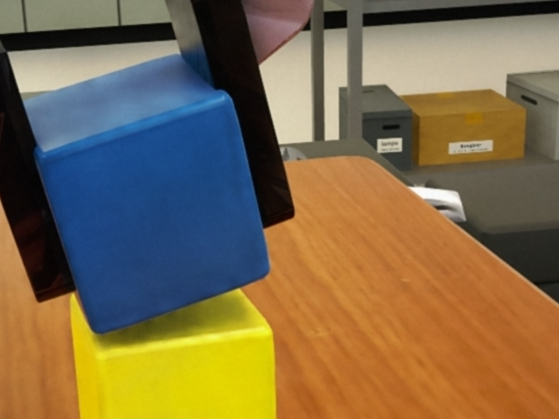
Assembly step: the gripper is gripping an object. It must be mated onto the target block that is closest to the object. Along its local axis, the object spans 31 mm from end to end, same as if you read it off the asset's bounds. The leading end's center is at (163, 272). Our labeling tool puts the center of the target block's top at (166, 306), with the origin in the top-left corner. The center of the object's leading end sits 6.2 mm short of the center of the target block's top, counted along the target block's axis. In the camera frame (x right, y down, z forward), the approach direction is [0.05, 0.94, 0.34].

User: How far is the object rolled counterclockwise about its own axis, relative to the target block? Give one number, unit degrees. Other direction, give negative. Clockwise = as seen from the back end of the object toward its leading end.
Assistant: 1

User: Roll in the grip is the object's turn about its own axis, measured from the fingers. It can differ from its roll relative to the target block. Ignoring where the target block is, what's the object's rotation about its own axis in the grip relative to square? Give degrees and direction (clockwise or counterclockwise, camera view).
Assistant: 2° counterclockwise

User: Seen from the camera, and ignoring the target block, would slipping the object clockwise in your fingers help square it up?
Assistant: Yes

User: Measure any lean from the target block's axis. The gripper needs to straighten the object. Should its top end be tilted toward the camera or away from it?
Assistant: away

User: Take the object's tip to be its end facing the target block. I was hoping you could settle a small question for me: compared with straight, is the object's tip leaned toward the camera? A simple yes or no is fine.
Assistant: No

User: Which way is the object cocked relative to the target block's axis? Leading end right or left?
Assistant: Right

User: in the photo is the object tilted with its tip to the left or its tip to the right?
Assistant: right

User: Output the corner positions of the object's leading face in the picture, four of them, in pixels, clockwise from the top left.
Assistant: (61, 266), (221, 212), (278, 279), (94, 342)

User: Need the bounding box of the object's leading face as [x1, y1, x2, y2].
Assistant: [61, 212, 278, 342]

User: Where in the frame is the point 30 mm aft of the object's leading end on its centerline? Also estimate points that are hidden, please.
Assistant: (116, 102)

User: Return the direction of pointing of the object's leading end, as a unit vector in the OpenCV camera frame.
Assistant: [0.23, 0.87, 0.44]

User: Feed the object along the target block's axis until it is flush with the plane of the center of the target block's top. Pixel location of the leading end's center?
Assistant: (165, 307)

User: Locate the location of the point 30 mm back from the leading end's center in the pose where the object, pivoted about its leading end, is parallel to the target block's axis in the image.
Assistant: (152, 91)
